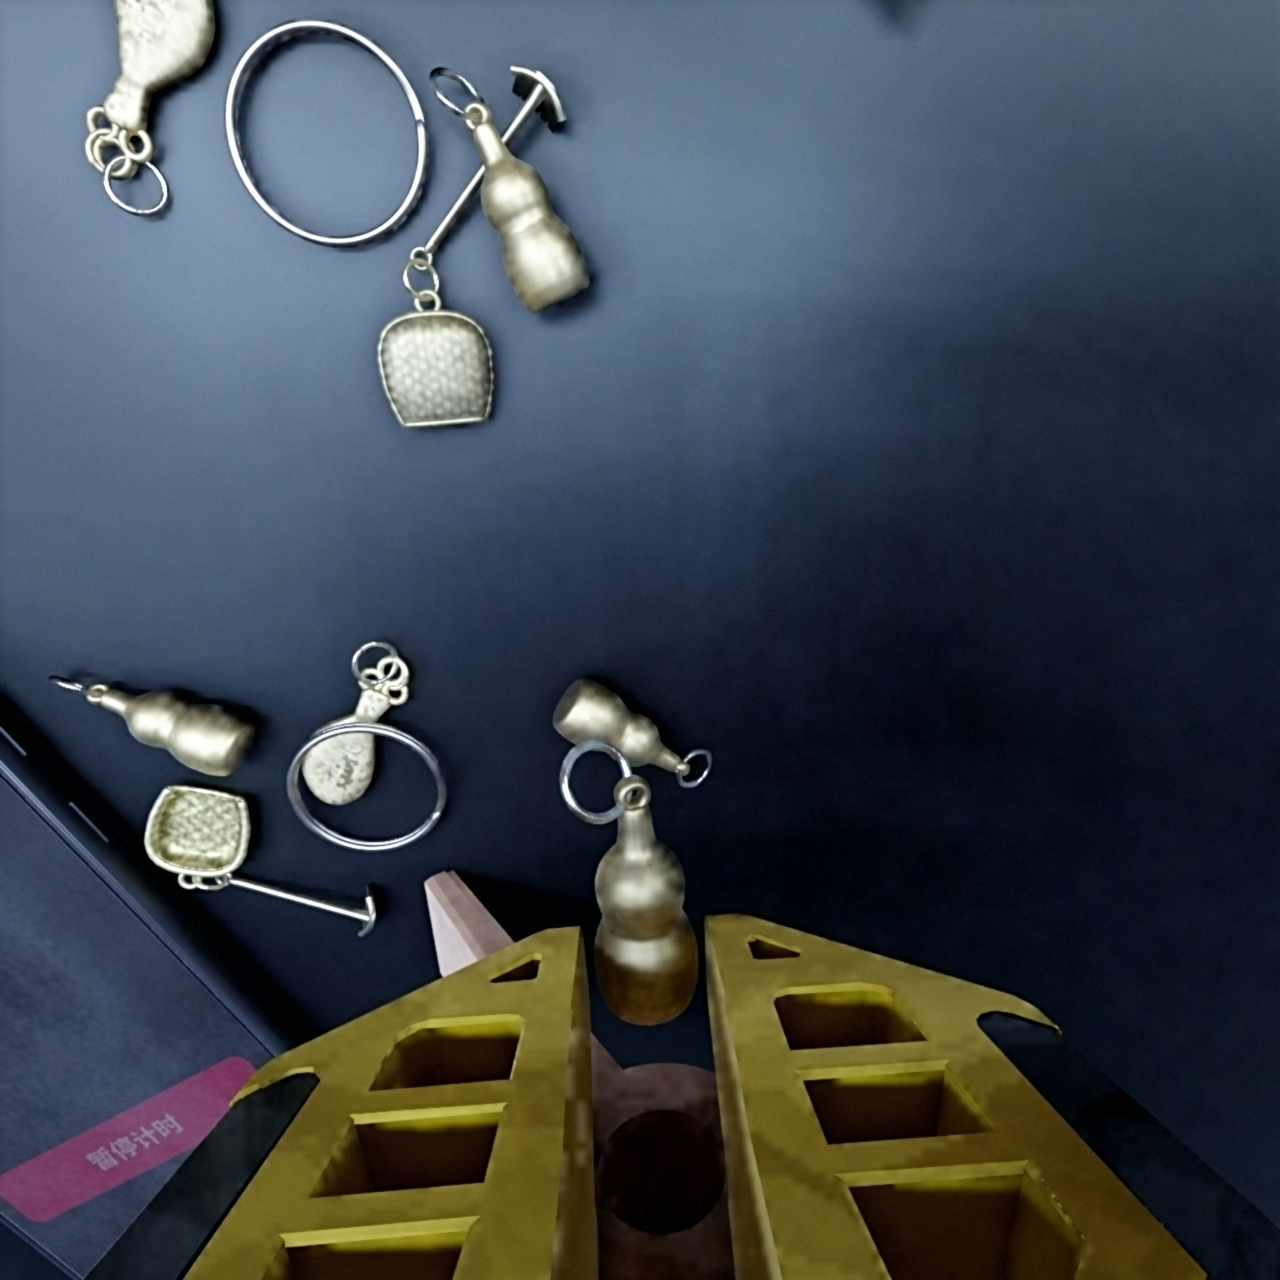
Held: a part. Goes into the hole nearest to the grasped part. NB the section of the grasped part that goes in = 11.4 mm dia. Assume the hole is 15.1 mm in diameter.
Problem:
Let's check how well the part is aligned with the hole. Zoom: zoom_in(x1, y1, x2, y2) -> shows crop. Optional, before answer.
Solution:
zoom_in(390, 610, 1060, 1280)
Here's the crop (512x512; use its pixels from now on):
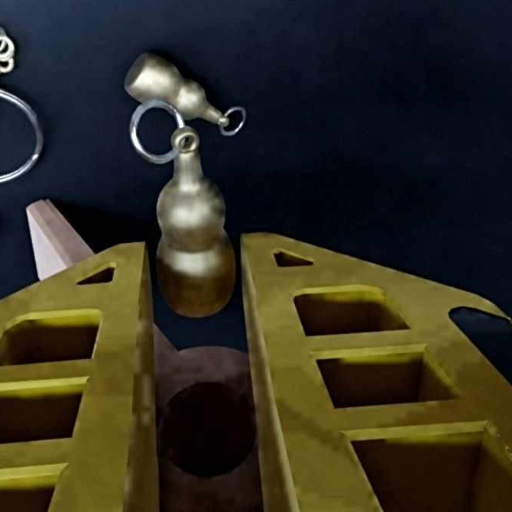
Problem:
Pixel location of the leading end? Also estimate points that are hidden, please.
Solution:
[198, 293]
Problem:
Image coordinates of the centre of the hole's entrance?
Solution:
[207, 425]
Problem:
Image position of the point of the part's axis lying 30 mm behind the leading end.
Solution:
[182, 108]
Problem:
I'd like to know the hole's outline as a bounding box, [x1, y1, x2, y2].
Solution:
[158, 381, 256, 476]
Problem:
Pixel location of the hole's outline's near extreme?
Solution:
[211, 476]
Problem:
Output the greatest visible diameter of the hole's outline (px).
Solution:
98 px
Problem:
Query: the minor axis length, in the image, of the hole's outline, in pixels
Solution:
94 px
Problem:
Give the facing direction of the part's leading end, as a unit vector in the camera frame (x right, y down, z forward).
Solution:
[0.07, 0.95, 0.30]
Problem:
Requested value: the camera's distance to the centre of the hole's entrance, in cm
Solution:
11.1 cm
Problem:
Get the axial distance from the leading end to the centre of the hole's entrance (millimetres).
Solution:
23.1 mm
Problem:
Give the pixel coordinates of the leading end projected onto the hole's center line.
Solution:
[199, 307]
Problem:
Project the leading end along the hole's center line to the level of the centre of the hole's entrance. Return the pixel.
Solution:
[206, 409]
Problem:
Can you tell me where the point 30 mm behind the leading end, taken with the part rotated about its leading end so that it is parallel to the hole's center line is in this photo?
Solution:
[184, 110]
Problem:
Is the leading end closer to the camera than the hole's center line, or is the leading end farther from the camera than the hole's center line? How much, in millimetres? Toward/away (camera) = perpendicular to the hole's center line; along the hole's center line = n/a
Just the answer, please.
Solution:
Farther, 2.6 mm
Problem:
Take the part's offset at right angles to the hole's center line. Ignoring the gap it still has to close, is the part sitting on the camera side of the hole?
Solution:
No
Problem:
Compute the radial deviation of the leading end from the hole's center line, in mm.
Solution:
2.6 mm
